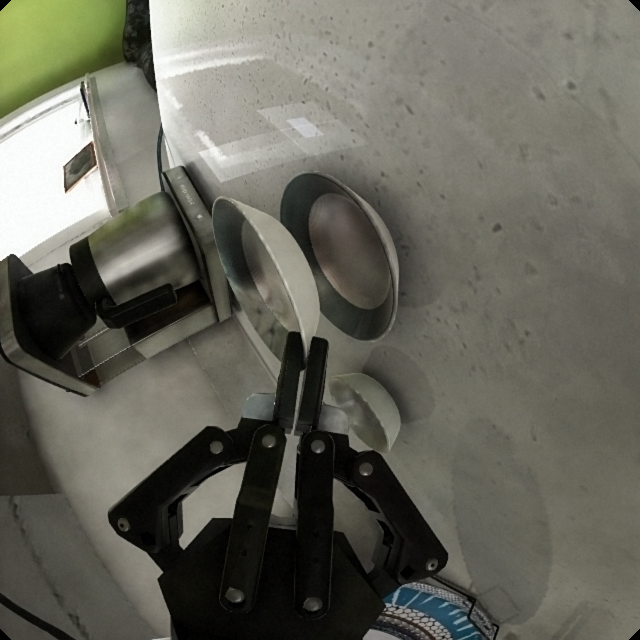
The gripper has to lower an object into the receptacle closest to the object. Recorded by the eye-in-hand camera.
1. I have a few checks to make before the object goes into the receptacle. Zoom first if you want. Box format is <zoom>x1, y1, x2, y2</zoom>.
<zoom>160, 90, 500, 430</zoom>
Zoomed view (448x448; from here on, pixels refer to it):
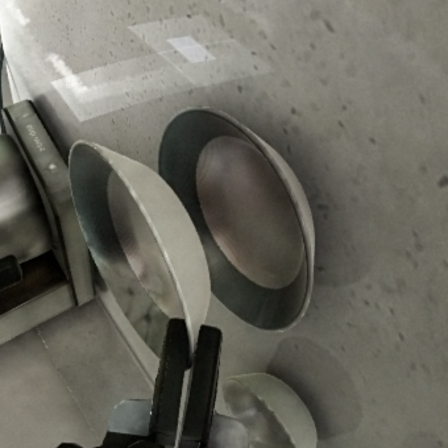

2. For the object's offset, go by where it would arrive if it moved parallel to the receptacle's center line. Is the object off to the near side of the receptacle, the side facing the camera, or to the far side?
far

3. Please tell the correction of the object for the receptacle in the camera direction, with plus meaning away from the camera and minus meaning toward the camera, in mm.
-8 mm
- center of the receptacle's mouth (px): (221, 225)
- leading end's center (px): (167, 238)
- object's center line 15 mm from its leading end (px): (132, 255)
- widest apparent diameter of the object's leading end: 154 px
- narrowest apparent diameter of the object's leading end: 57 px
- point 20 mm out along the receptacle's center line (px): (176, 247)
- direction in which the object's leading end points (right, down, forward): [0.81, -0.45, 0.38]

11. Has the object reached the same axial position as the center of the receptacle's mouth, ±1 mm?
no
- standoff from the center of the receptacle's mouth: 18 mm
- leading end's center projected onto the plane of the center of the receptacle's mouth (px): (208, 220)
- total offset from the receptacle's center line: 9 mm
